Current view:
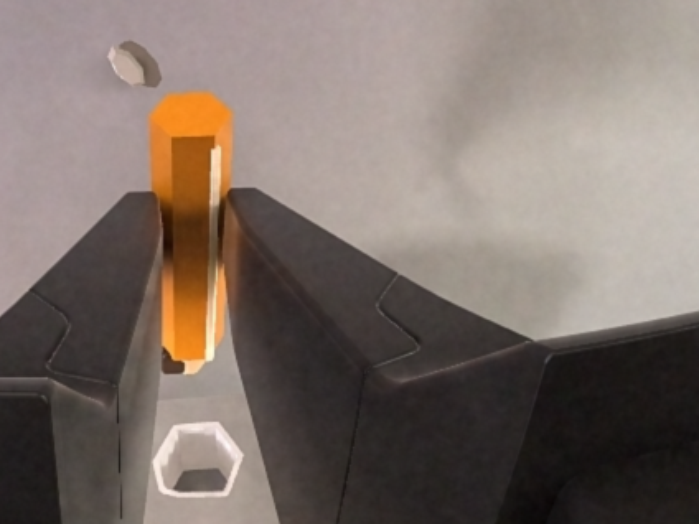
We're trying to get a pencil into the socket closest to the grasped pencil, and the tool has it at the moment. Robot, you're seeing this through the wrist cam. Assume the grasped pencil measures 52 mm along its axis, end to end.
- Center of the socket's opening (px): [197, 461]
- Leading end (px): [189, 375]
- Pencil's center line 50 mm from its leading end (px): [191, 127]
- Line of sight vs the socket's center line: 22°
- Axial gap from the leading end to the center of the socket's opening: 15.5 mm
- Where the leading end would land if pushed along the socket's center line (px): [193, 416]
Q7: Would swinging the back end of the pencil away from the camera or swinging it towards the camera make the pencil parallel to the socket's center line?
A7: Towards
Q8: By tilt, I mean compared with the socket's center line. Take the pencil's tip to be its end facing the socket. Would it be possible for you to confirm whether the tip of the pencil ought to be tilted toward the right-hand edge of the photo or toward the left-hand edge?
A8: It ought to be tilted toward the right-hand edge.
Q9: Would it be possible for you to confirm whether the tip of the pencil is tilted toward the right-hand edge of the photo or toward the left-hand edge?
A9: It is tilted toward the left-hand edge.
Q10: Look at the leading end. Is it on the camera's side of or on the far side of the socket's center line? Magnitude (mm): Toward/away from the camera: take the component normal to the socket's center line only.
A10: Far side, 8.7 mm
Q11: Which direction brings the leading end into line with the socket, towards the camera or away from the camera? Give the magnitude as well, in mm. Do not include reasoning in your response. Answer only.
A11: Towards, 8.7 mm
